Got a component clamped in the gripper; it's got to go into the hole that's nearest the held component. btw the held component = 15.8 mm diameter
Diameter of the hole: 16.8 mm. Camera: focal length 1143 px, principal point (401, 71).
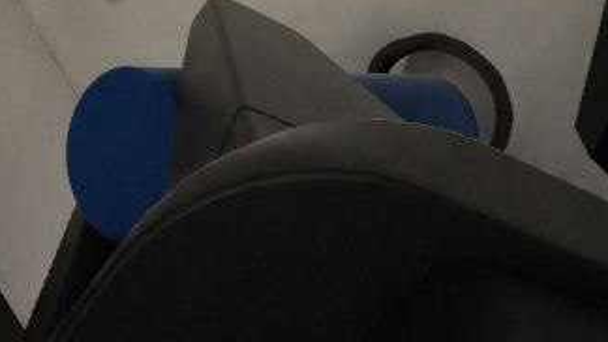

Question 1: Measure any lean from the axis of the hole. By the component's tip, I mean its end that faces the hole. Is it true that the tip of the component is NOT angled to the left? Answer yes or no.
yes
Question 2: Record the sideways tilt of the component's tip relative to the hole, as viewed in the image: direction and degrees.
Right, 13°
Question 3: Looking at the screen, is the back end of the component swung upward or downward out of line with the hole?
upward
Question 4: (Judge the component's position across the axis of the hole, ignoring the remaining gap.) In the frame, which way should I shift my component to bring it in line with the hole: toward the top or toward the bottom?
bottom
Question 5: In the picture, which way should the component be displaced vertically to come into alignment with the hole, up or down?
Down
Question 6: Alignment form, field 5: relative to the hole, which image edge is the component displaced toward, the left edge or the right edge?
Right edge
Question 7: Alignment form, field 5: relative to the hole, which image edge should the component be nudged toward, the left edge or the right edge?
Left edge
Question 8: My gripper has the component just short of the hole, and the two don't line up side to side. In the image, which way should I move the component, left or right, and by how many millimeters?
Left, 3 mm
